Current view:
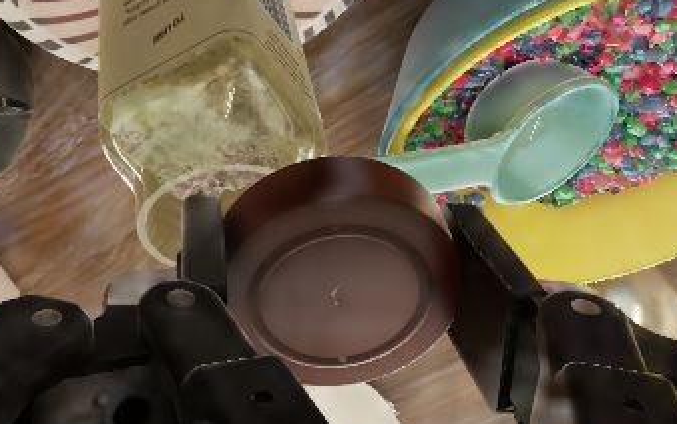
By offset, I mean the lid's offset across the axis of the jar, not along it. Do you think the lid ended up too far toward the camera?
Yes
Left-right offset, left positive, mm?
-19.4 mm
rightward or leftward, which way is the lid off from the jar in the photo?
rightward
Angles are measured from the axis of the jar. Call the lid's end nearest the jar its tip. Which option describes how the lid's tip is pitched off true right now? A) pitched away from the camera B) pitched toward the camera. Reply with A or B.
A
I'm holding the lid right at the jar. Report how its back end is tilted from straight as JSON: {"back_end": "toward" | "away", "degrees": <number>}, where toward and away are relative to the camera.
{"back_end": "toward", "degrees": 14.9}
